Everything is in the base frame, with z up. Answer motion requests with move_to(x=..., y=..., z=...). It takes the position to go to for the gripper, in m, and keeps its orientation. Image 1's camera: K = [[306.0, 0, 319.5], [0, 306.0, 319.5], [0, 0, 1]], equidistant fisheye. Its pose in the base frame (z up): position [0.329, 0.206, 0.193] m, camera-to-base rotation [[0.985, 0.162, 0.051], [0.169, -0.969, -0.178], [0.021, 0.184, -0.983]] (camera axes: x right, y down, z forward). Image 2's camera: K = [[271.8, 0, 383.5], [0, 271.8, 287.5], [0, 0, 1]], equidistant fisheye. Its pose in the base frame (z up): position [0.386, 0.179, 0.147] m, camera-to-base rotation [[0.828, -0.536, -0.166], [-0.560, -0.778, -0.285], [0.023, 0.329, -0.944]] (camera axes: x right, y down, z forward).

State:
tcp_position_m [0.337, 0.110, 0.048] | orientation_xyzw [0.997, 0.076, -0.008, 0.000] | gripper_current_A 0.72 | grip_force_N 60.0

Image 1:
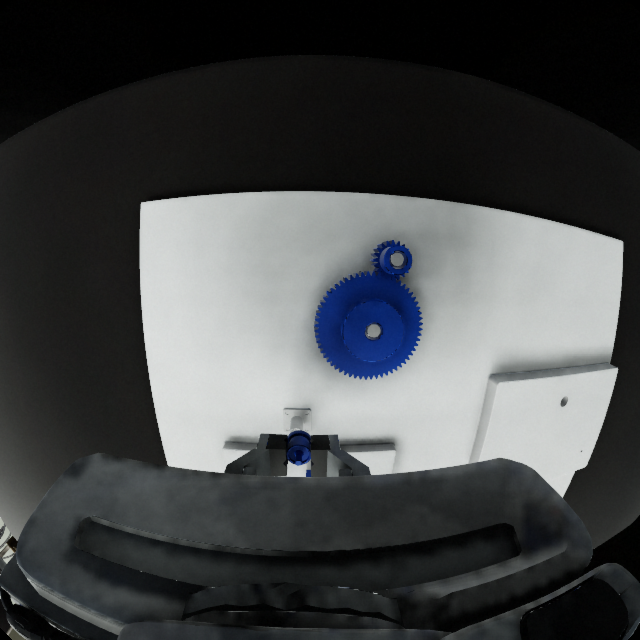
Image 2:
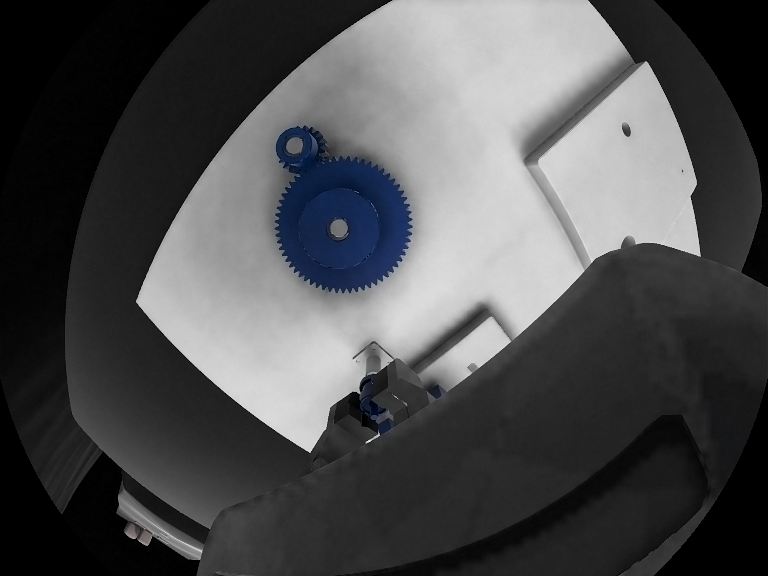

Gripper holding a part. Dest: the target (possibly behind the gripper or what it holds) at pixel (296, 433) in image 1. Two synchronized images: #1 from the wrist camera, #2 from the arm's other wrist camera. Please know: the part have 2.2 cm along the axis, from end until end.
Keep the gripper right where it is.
move_to(x=0.337, y=0.110, z=0.048)
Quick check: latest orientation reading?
[0.997, 0.076, -0.008, 0.000]
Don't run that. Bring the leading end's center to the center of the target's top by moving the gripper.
move_to(x=0.335, y=0.108, z=0.038)
